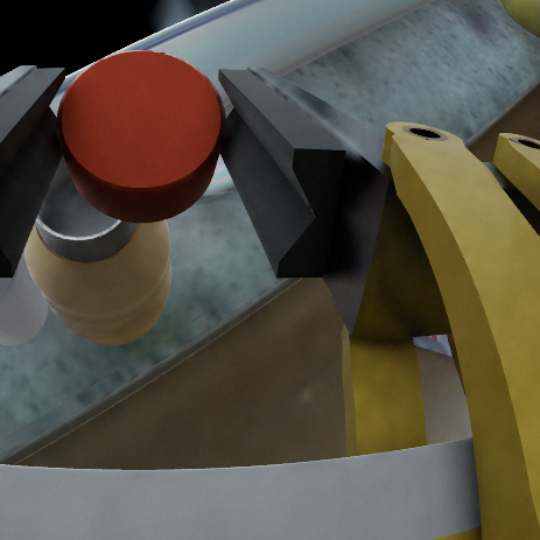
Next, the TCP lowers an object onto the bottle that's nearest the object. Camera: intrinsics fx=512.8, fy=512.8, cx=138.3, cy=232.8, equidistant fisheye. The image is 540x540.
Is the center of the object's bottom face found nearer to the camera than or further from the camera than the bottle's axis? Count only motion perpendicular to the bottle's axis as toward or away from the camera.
Nearer
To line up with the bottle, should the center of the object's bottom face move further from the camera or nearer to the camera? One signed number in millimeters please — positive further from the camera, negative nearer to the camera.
6.2
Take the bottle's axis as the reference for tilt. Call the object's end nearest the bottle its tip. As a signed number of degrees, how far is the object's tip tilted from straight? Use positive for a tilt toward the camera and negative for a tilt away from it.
-5°
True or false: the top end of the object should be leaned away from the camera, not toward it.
True
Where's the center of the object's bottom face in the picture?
[141, 152]
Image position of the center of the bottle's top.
[81, 190]
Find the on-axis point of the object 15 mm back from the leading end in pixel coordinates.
[141, 124]
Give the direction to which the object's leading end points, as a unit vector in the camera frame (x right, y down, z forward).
[0.02, 0.29, 0.96]
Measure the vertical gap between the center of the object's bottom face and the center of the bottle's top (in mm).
27.8
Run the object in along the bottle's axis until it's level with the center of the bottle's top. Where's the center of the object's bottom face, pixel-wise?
[143, 198]
